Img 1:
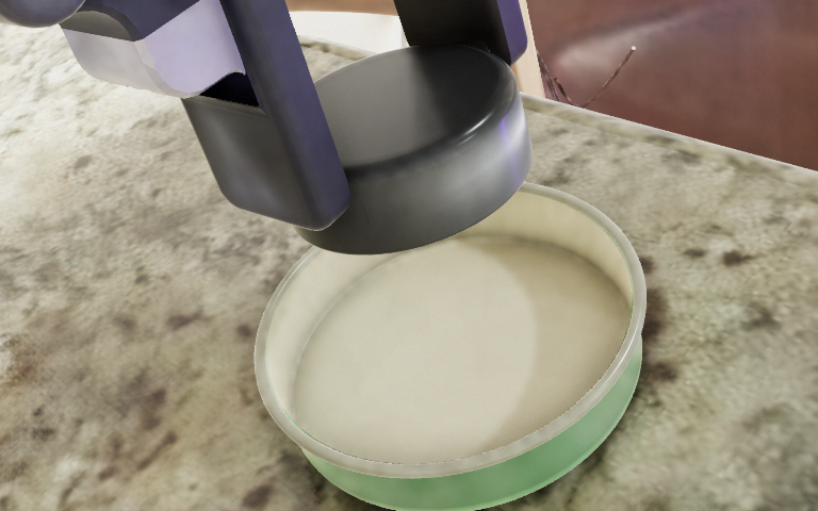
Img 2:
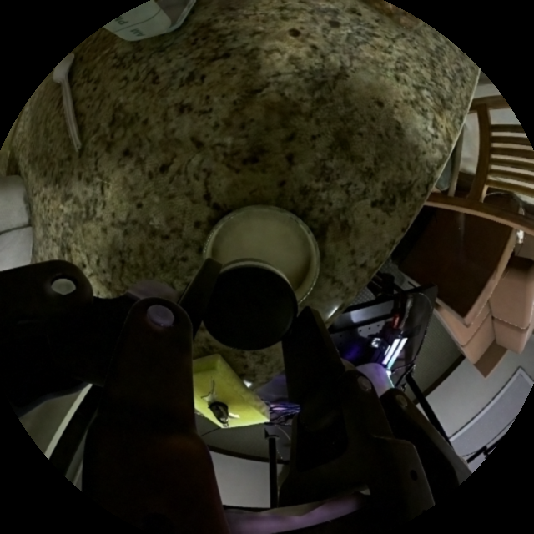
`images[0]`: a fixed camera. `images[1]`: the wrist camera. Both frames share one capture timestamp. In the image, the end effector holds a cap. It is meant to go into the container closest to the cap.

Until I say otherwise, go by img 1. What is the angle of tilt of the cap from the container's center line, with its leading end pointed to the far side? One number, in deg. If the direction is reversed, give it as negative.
-6.0
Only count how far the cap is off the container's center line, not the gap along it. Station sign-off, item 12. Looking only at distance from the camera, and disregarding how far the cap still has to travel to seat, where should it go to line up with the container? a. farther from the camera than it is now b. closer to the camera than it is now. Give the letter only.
a
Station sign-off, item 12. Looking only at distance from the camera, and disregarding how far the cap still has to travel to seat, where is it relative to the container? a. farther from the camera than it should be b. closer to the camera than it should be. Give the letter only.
b
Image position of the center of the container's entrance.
(441, 305)
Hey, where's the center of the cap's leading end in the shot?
(409, 179)
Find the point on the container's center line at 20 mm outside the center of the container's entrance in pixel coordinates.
(415, 226)
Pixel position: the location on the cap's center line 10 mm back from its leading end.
(392, 125)
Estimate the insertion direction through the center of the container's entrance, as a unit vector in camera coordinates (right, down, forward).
[0.25, 0.72, 0.65]
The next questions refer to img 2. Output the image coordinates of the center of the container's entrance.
(260, 266)
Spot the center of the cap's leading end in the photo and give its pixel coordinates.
(248, 299)
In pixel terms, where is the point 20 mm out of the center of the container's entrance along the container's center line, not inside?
(260, 280)
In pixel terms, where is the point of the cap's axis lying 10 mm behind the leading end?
(249, 310)
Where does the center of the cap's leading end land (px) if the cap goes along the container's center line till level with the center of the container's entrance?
(252, 271)
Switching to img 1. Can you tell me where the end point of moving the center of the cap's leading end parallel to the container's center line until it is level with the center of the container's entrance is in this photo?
(456, 324)
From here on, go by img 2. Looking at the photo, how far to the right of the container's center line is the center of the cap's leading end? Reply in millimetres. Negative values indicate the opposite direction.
-4.9
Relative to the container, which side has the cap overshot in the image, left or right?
Left
